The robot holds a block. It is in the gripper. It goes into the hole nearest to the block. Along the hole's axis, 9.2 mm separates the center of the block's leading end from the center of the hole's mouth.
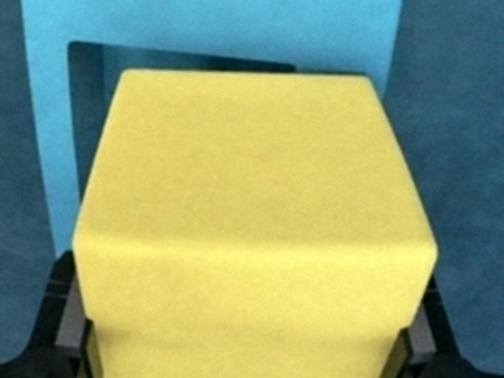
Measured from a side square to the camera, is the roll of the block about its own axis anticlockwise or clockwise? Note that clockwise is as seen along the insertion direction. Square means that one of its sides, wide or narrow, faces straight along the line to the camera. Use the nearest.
Clockwise
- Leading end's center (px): (240, 169)

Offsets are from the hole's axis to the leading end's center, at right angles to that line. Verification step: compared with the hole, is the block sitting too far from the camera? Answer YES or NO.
NO
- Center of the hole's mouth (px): (176, 148)
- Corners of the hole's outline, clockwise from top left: (64, 38), (299, 64), (274, 239), (81, 210)
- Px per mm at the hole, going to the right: 3.0

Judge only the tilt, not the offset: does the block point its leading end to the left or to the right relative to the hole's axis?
Left

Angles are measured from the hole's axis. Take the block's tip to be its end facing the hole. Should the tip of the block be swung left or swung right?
It should be swung right.
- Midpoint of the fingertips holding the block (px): (244, 265)

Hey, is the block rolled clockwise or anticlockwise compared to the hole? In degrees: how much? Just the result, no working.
Anticlockwise, 1°
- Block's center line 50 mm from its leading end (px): (241, 294)
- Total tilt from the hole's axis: 7°
